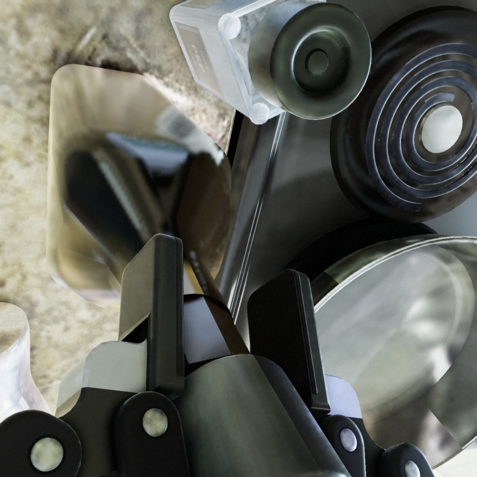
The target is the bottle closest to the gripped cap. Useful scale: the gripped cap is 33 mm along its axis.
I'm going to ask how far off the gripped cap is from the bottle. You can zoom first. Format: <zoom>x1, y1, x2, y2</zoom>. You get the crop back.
<zoom>120, 227, 370, 477</zoom>
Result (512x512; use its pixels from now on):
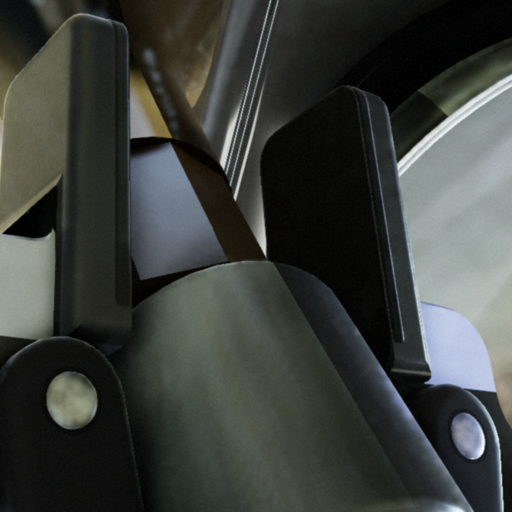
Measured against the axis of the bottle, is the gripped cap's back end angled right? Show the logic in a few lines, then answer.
Leading end at [214, 365]
10 mm back along its center line: [246, 435]
If it were straight, that would be at [243, 433]
The difference has a component of 2.6 px right
At about 9.85 px/mm, that's 2.6 / 9.85 = 0.3 mm
Its back end leans asin(0.3 / 10) = 2° that way, so its leading end points left
Final answer: yes
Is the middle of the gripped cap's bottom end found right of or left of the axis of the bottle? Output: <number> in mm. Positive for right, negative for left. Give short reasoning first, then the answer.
Leading end at [214, 365], bottle at [188, 354]
Gap along the axis ≈ 3.1 mm
Pushed straight on, it lands at [206, 346]
Its miss has a component of 20.1 px right
Scale that way ≈ 8.95 px/mm
Offset = 20.1 / 8.95 = 2.2 mm
Final answer: +2.2
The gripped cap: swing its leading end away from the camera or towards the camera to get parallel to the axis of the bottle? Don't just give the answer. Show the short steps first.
If it were straight, the gripped cap would be seen about 46° from end-on
It's seen about 50° from end-on
Its back end leans 50 - 46 = 4° away from the camera, so its leading end points towards the camera
Final answer: away
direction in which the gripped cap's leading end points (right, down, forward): [-0.35, -0.45, 0.82]
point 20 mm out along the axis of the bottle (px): [243, 496]
